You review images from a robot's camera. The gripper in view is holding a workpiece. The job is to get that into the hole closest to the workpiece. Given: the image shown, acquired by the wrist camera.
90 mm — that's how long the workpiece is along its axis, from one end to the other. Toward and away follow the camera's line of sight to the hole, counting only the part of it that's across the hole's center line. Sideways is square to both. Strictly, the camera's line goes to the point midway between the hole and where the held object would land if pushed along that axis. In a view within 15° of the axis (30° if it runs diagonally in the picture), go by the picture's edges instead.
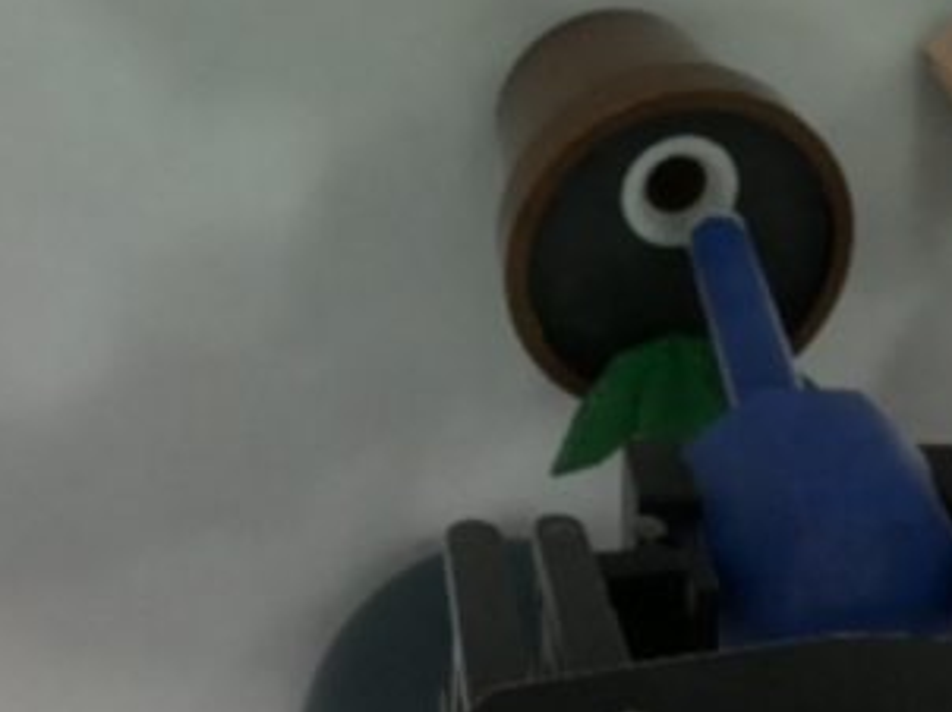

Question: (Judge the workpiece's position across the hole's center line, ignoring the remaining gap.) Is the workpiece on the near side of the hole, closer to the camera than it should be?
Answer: No
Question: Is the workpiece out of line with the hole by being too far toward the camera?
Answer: No
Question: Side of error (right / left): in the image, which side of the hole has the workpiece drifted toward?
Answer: Right
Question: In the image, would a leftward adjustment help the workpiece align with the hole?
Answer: Yes
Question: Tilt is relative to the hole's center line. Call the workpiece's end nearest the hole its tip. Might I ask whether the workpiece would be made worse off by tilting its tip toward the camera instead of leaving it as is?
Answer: No
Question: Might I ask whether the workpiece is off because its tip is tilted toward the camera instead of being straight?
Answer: No
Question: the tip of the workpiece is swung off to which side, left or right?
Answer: right
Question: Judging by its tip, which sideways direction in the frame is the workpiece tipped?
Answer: Right
